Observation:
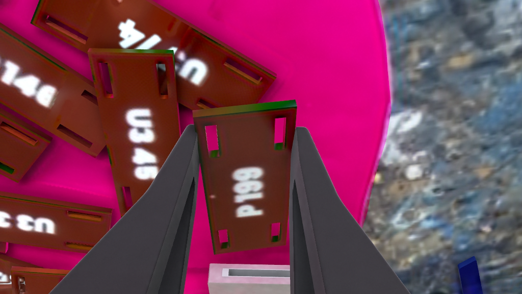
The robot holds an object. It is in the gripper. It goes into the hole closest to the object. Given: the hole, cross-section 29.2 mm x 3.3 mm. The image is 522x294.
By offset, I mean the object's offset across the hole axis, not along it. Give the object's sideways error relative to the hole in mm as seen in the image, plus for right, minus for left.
-4.9 mm
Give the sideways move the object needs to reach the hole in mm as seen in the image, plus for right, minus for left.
+4.9 mm
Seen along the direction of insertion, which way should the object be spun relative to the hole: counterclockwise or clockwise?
It should be spun clockwise.
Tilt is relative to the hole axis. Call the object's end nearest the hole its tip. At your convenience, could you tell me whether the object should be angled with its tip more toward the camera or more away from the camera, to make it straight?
Toward
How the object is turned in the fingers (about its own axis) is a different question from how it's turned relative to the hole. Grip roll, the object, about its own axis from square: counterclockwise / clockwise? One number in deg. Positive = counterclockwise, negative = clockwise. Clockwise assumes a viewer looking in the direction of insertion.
10
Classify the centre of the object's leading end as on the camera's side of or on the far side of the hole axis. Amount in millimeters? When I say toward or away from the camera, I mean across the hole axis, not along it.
camera's side, 1.9 mm
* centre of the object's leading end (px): (249, 247)
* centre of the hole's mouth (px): (262, 273)
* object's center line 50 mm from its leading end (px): (247, 172)
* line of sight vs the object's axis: 28°
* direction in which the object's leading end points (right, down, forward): [0.00, 0.62, 0.78]
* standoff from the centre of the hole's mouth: 24.6 mm
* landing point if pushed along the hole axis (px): (250, 277)
